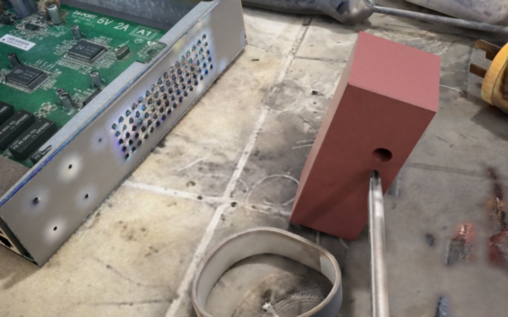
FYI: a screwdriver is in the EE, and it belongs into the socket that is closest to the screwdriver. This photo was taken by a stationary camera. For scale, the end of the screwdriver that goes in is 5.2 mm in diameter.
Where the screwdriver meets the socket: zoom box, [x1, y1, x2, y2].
[320, 130, 450, 260]
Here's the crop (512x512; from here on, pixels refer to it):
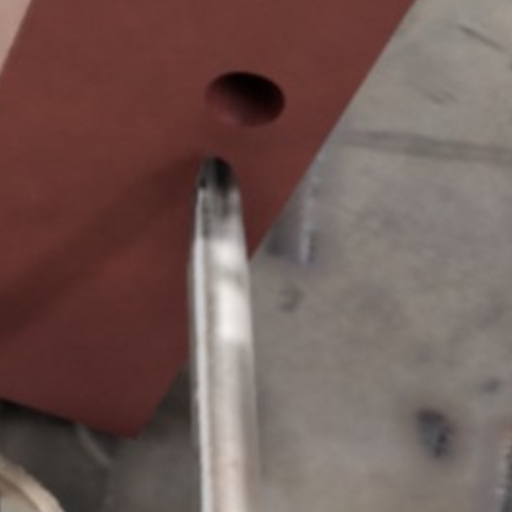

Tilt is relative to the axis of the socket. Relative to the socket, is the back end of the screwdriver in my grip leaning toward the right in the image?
Yes

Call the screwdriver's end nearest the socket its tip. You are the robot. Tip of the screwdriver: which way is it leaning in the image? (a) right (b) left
b

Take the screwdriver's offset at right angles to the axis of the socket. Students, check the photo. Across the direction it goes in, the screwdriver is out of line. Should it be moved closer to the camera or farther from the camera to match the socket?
Closer

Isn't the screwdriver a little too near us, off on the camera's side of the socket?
No

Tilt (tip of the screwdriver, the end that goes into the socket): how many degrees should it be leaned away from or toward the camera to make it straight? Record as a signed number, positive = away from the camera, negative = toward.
2°

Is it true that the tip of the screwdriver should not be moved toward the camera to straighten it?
Yes

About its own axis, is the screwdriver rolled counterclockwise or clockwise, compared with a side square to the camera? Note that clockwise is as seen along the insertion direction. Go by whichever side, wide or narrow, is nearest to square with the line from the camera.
clockwise
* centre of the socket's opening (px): [244, 99]
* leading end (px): [213, 158]
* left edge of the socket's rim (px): [203, 94]
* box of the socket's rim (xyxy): [204, 72, 285, 126]
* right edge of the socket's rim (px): [285, 105]
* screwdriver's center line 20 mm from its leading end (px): [219, 338]
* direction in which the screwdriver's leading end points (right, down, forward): [0.11, -0.76, 0.64]
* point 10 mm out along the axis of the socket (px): [232, 182]
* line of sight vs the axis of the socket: 47°
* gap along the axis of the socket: 1.1 mm
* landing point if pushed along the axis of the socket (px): [214, 149]
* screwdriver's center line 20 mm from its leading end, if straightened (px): [187, 329]
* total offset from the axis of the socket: 7.4 mm
